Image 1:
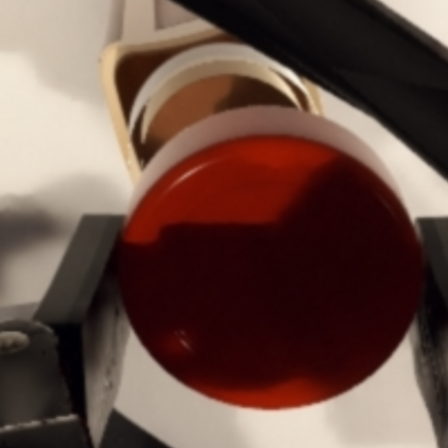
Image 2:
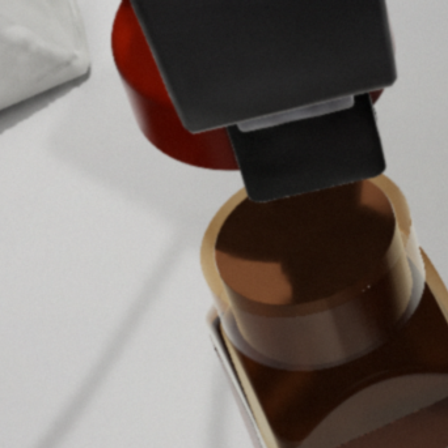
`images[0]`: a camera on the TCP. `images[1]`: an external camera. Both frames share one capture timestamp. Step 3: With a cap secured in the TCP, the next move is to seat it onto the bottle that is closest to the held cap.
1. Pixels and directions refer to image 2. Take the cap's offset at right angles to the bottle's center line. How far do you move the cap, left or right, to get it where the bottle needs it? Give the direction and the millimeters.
1.6 mm left

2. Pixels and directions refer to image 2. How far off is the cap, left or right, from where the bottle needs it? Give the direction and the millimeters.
1.6 mm right

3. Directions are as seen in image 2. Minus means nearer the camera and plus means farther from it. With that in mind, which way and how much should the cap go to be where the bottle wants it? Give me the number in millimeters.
-3.2 mm

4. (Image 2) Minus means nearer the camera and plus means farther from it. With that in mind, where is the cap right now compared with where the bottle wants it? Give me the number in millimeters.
+3.2 mm

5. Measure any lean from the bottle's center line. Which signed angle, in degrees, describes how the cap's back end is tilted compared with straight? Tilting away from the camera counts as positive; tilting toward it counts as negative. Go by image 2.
-5°

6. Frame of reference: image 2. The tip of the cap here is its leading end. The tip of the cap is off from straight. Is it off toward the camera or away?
away

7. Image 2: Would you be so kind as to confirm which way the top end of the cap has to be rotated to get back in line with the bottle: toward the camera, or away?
Away
